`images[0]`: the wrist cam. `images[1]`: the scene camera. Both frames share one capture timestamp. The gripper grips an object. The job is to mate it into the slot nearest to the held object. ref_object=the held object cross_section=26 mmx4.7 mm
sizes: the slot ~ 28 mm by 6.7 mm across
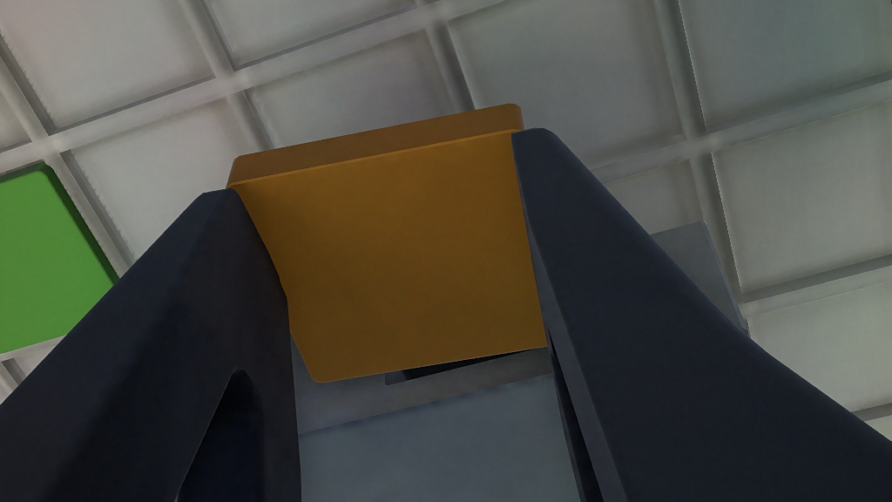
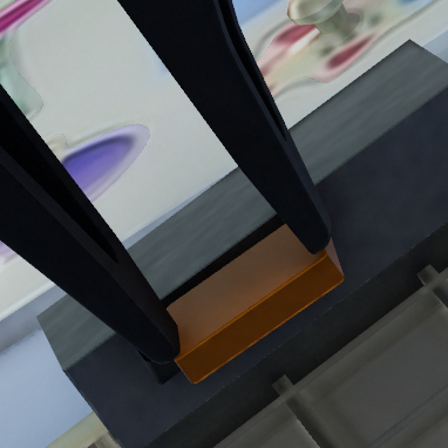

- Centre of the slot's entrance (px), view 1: (504, 332)
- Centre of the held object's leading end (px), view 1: (436, 348)
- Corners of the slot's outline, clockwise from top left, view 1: (386, 340), (625, 279), (637, 323), (384, 386)
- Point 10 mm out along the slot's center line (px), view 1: (477, 269)
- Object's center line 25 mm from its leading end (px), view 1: (374, 152)
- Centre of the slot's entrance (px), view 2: (224, 311)
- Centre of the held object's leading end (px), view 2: (247, 268)
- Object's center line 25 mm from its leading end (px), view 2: (259, 318)
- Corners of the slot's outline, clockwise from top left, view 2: (134, 350), (287, 236), (313, 272), (160, 386)
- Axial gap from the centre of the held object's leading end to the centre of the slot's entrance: 4.7 mm
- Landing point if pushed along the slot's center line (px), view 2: (242, 262)
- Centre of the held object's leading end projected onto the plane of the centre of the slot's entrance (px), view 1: (450, 376)
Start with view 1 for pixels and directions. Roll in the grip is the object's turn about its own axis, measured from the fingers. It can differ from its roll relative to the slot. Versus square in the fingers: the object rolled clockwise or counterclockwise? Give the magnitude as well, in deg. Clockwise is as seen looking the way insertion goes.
Clockwise, 1 degree
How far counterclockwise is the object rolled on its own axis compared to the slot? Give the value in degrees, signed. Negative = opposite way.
0
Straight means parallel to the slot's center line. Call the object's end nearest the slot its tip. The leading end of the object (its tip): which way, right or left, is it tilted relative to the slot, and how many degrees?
Left, 7°
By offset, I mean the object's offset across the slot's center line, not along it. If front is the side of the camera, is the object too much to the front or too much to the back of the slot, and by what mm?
Too much to the front, 2.4 mm.
